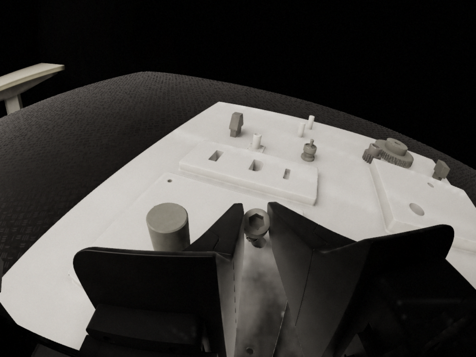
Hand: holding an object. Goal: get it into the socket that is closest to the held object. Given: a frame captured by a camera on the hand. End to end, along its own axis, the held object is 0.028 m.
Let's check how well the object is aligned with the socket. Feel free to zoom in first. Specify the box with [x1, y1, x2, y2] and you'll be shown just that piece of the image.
[210, 180, 310, 280]
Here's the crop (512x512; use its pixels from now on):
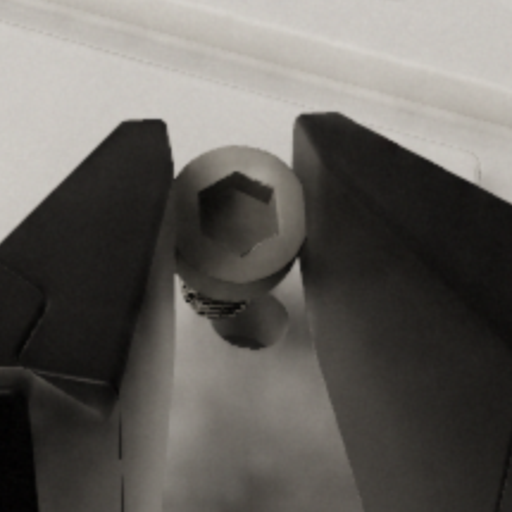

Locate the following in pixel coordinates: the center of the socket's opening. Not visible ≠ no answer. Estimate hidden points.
(249, 316)

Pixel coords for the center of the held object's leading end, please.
(216, 283)

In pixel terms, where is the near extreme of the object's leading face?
(207, 318)

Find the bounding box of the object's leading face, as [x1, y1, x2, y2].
[179, 247, 253, 319]

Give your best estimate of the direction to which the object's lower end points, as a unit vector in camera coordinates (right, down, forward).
[-0.01, 0.45, 0.89]

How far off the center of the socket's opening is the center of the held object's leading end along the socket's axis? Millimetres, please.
4.9 mm

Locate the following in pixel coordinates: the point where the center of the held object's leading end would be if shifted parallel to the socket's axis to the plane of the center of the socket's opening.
(210, 311)

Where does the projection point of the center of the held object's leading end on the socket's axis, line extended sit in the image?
(256, 289)

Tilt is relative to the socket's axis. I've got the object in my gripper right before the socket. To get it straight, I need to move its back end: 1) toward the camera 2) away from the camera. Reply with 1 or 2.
2
